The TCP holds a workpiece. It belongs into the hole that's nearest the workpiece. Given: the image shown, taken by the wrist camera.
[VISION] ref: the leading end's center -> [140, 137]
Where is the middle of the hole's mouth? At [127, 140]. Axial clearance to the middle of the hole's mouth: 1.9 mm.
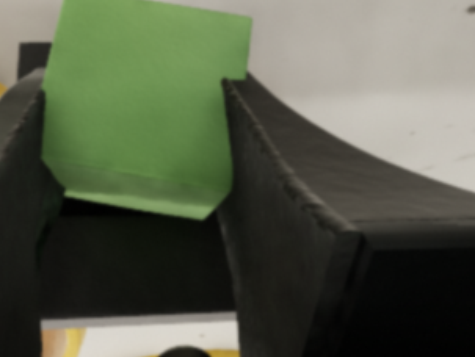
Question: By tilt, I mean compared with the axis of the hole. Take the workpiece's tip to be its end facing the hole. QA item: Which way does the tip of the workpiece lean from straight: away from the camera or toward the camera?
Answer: The tip leans 5.6° away from the camera.
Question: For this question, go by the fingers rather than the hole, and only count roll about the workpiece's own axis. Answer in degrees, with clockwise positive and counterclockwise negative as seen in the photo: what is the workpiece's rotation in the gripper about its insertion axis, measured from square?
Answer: +11.0°
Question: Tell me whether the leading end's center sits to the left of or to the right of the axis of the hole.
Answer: right
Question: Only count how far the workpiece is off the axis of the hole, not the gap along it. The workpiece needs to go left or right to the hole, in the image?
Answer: Left
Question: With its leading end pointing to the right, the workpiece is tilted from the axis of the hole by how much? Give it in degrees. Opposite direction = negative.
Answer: 0.7
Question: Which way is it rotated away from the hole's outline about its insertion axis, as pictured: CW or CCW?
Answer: CW
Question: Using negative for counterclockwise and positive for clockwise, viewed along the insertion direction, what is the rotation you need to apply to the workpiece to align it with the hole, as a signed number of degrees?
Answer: -11.2°
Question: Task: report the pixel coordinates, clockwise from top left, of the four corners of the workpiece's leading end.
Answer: [82, 61], [222, 83], [204, 221], [52, 196]
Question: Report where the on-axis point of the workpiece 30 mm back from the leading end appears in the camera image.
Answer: [140, 89]
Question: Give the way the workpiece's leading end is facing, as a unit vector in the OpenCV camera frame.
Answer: [-0.04, 0.30, 0.95]
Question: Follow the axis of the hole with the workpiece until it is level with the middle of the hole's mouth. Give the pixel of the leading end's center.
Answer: [140, 140]
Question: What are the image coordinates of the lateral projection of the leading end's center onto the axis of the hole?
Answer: [127, 137]
